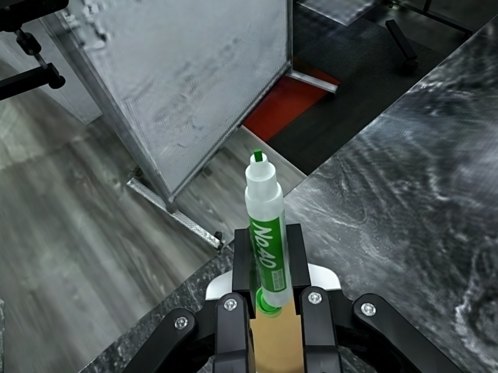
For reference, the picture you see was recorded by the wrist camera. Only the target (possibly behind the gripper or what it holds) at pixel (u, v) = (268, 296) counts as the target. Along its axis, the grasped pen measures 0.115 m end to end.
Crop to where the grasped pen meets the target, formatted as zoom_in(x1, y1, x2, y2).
zoom_in(220, 250, 320, 350)
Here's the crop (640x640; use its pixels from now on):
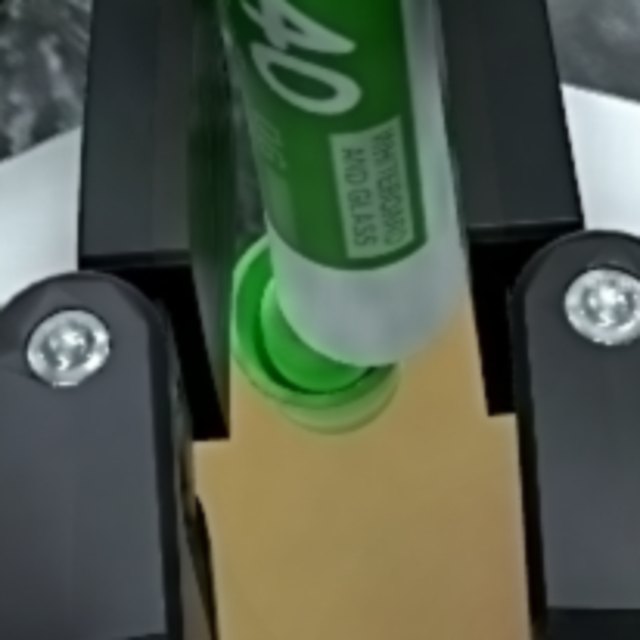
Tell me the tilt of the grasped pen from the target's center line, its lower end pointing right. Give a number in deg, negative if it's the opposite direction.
1
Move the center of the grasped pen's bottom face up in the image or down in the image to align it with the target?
Down
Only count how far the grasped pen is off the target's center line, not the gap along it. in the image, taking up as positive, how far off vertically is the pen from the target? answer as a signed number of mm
+1 mm
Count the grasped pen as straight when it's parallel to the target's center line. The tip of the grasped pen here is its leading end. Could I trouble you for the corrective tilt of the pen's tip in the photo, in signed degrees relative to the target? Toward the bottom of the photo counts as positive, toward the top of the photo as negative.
-13°
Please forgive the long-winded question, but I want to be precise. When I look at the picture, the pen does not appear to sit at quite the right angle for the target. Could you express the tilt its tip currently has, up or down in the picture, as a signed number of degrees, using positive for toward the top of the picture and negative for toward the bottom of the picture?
-13°
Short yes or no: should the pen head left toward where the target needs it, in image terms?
Yes
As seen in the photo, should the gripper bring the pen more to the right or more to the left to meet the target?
It should bring it more to the left.
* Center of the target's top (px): [312, 297]
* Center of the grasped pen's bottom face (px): [369, 277]
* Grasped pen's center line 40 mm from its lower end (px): [337, 49]
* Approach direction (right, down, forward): [0.12, 0.52, 0.84]
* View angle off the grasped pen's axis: 27°
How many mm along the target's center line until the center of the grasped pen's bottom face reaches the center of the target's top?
Hard to tell from nearly end-on: probably 0 to 15 mm. A side view would settle it.
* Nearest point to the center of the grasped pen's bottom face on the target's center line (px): [309, 288]
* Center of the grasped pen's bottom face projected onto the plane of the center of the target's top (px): [371, 286]
